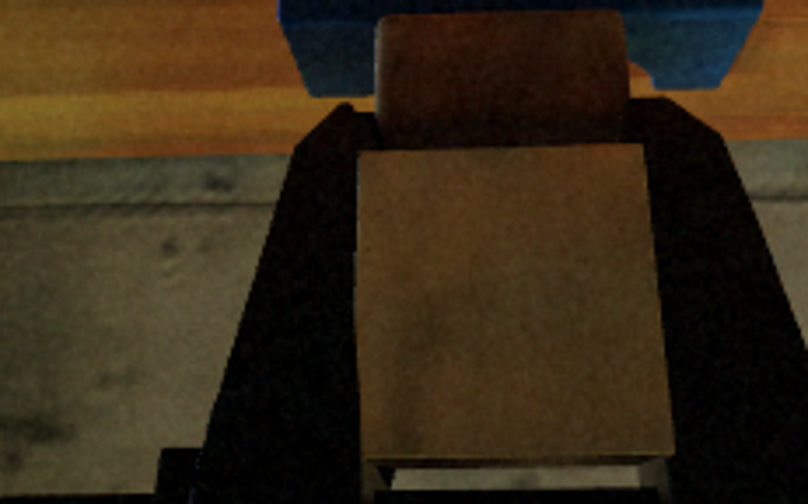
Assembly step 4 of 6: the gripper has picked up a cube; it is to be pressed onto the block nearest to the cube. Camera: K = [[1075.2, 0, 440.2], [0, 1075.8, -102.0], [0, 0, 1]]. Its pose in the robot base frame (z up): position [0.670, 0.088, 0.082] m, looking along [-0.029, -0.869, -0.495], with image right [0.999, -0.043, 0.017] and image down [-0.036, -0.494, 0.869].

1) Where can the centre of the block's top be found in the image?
(503, 160)

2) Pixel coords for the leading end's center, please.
(502, 183)

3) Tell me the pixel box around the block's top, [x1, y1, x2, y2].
[371, 119, 637, 193]

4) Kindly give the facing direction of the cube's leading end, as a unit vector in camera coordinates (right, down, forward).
[-0.01, -0.87, 0.49]

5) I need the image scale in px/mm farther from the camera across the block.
2.2

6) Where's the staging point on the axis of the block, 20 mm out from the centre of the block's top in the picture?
(510, 329)

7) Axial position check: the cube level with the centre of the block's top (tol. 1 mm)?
No

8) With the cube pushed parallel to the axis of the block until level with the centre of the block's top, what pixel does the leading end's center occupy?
(499, 136)

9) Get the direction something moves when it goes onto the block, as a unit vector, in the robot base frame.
[0.00, 0.00, -1.00]

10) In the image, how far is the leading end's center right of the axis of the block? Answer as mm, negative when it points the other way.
0

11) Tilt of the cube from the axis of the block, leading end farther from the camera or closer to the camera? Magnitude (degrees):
0°

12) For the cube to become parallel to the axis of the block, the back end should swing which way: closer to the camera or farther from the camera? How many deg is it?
0°

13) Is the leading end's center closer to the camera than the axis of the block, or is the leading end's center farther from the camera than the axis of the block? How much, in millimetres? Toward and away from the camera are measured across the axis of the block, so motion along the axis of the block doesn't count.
Closer, 10 mm

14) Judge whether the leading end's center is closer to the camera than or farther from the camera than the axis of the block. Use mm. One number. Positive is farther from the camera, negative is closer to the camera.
-10

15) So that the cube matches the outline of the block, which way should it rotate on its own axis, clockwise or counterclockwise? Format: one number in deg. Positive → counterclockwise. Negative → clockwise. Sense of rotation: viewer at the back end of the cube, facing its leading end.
-1

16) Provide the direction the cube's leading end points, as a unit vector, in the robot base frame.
[0.01, 0.00, -1.00]

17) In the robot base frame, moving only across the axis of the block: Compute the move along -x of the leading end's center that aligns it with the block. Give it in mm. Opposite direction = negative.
0

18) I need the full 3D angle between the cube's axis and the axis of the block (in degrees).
0°
